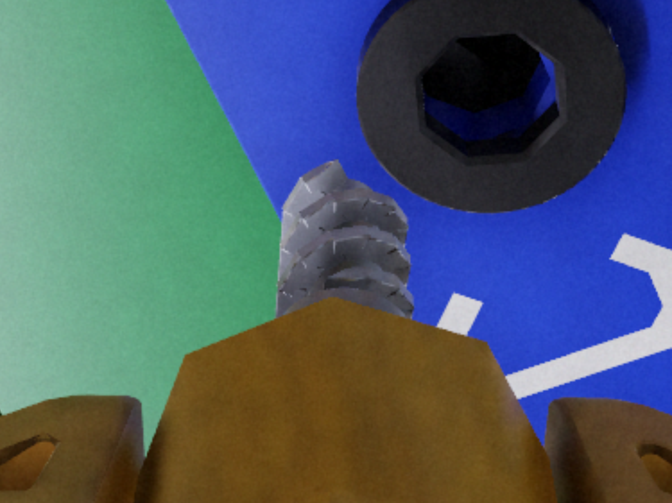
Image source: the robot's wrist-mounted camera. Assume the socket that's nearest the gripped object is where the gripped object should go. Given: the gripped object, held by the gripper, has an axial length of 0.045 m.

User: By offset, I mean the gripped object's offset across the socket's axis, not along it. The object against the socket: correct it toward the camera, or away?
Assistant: toward the camera

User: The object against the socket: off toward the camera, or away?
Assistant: away

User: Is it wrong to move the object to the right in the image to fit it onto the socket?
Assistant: No
